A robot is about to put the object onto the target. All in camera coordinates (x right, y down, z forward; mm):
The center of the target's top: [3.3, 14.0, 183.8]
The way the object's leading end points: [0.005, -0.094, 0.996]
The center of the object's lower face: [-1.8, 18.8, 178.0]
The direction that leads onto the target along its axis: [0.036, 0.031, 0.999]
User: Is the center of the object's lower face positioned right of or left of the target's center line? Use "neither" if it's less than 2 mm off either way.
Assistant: left
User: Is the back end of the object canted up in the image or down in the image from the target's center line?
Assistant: down
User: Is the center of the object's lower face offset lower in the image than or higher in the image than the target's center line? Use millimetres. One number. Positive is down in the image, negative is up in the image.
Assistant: 5
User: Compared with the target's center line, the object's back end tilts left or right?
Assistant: right
